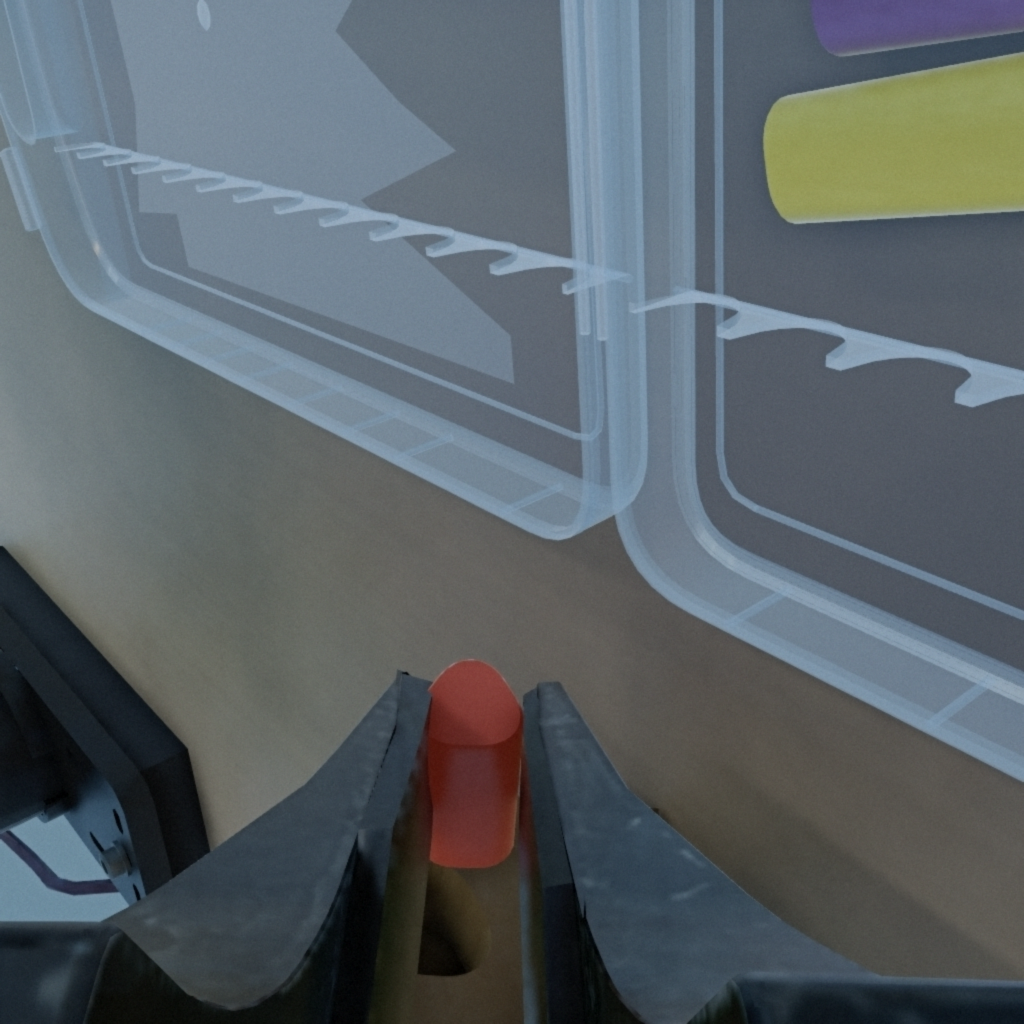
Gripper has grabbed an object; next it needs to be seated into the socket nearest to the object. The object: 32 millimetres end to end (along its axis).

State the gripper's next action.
Tilt the object's back end 5 deg right and 8 deg farther from the camera, pivoting on its leading end. Move the object 2 mm left and 3 mm closer to the camera. Then guide it straight in.
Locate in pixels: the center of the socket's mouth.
(430, 922)
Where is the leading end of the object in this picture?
(466, 828)
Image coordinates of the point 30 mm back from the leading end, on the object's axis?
(469, 715)
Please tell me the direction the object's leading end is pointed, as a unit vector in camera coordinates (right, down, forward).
[-0.04, 0.64, 0.77]
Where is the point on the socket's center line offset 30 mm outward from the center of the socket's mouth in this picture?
(455, 806)
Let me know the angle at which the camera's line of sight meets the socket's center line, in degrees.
29 deg
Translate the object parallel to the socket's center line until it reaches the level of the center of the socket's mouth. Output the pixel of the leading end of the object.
(448, 908)
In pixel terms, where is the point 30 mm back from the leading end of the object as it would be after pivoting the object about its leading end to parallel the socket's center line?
(498, 689)
